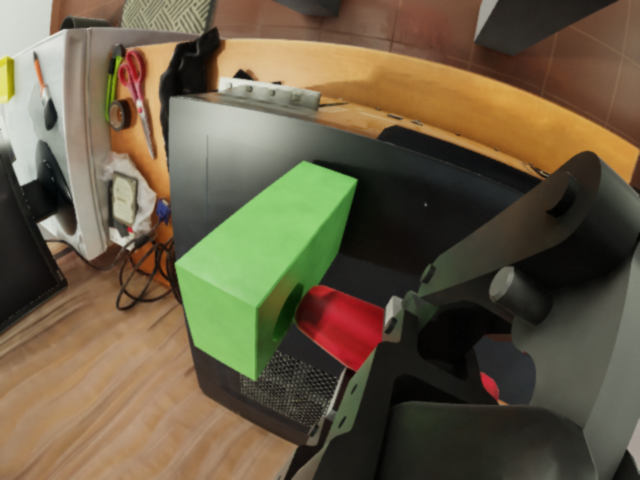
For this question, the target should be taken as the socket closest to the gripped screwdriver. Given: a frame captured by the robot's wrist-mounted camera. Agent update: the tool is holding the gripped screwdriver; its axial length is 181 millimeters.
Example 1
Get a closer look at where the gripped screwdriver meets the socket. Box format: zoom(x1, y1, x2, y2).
zoom(240, 210, 400, 370)
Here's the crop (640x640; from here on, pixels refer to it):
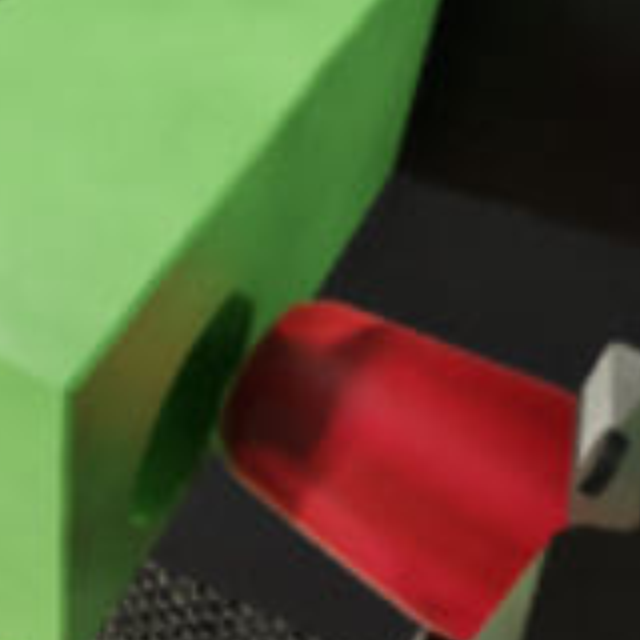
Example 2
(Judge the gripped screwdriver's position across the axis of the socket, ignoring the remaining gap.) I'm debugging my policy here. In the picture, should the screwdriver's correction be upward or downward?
Downward
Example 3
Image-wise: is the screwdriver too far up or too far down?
Too far up
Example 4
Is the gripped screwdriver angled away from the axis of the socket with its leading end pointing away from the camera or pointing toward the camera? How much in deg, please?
6° toward
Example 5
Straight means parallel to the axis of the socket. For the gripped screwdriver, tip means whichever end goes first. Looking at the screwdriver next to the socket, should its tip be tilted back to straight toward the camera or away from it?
Its tip should be tilted back away from the camera.
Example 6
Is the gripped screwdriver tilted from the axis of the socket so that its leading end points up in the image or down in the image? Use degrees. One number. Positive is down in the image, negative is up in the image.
-6
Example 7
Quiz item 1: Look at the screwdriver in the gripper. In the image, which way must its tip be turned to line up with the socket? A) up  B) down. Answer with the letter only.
B
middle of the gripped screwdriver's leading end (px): (243, 364)
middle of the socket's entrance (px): (195, 406)
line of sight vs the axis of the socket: 78°
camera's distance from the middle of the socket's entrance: 13.1 cm
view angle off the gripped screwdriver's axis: 85°
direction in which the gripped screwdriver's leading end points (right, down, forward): [-0.86, -0.49, 0.13]
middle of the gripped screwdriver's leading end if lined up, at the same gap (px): (220, 417)
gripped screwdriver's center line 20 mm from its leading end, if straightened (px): (419, 442)
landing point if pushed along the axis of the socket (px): (218, 353)
